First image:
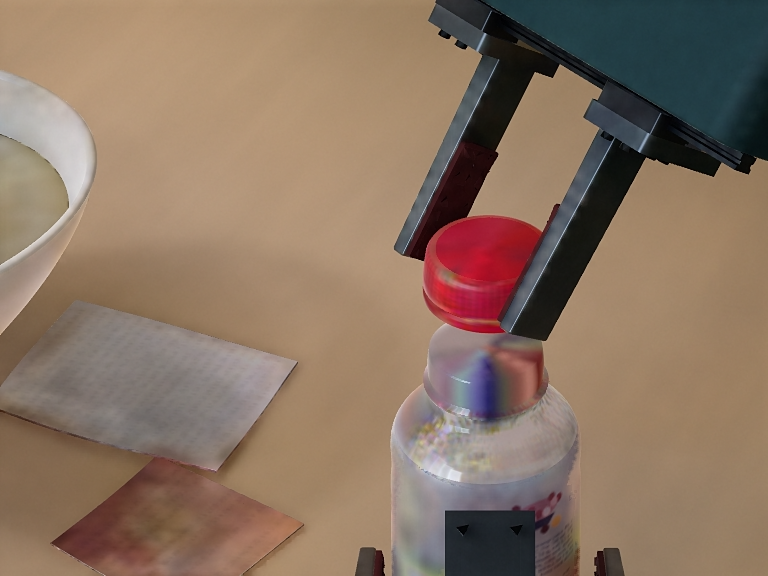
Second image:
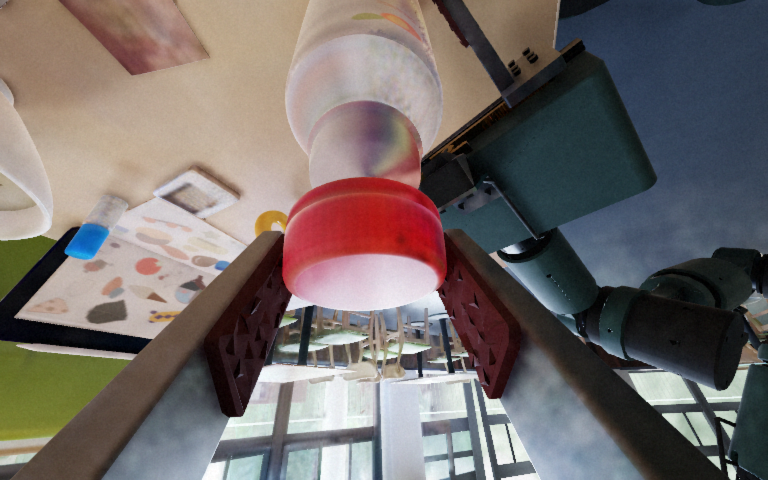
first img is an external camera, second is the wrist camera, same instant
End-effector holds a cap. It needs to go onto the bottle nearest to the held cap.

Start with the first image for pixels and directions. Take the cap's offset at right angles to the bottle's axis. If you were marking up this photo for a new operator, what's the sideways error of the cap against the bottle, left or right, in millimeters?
Right, 1.1 mm

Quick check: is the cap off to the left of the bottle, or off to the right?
It's off to the right.

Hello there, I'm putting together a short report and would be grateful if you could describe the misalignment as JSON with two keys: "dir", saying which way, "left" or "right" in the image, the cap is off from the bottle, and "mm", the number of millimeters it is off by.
{"dir": "right", "mm": 1.1}

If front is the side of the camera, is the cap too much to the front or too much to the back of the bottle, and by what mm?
Too much to the back, 1.1 mm.
